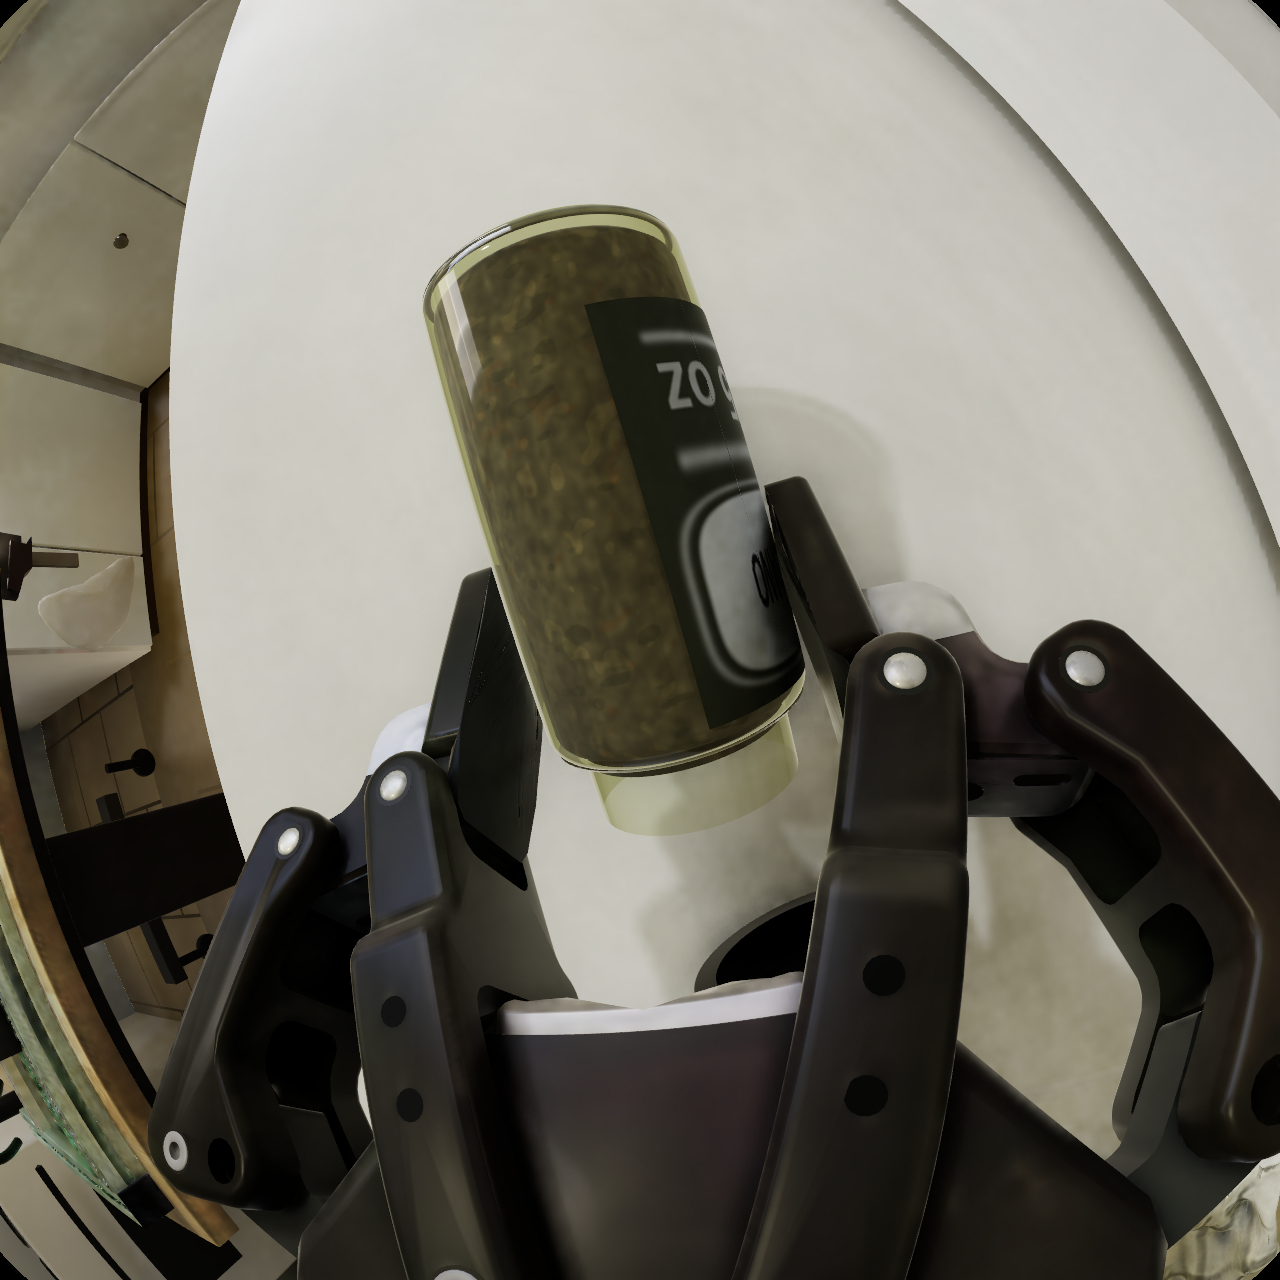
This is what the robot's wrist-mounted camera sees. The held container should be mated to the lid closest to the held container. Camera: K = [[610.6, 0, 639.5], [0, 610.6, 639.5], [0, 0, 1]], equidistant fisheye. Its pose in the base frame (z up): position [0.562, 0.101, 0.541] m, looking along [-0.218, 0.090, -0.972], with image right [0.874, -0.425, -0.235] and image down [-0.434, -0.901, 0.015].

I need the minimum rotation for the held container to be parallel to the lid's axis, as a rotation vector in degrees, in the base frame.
[-13, 0, 12]
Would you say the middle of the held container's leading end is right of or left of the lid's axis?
left
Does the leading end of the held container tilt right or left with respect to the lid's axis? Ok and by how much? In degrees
left, 9°
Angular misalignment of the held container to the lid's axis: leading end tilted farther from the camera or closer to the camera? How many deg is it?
farther, 15°
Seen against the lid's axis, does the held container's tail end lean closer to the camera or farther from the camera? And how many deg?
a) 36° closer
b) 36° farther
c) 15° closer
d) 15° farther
c
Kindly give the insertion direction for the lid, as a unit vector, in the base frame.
[0.00, -1.00, 0.01]
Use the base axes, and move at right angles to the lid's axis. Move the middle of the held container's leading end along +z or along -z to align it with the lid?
-z
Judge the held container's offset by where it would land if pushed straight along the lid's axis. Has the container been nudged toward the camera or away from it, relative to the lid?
Toward it
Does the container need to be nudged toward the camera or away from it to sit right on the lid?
Away from it
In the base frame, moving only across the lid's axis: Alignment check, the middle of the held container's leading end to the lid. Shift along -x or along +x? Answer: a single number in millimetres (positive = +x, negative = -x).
3.5
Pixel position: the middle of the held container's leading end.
(699, 781)
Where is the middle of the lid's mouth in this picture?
(800, 942)
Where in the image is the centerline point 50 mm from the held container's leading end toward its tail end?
(615, 494)
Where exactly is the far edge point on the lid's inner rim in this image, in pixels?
(784, 911)
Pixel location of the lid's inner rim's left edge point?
(715, 981)
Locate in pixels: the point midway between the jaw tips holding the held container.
(644, 558)
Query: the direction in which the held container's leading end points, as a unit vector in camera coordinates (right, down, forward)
[0.28, 0.94, 0.17]
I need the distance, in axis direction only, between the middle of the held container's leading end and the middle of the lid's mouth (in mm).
37.8 mm
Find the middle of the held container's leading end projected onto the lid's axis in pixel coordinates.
(720, 768)
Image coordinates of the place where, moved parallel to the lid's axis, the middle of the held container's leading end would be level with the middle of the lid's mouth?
(783, 959)
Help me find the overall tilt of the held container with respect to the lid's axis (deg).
18°
